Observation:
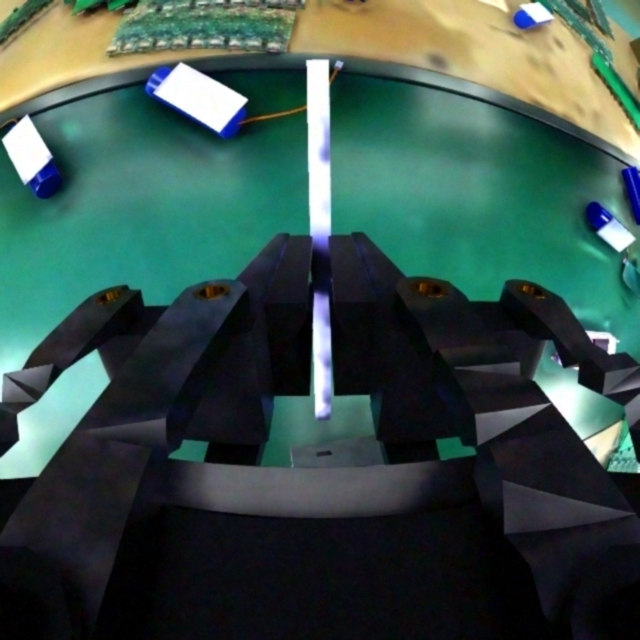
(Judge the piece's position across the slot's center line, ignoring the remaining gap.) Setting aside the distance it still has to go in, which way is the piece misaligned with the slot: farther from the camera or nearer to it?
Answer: Farther

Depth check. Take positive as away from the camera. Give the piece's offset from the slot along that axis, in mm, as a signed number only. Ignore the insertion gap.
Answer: +1.8

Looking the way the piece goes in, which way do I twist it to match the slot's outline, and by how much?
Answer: Counterclockwise, 10°

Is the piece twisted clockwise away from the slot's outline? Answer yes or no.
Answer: Yes
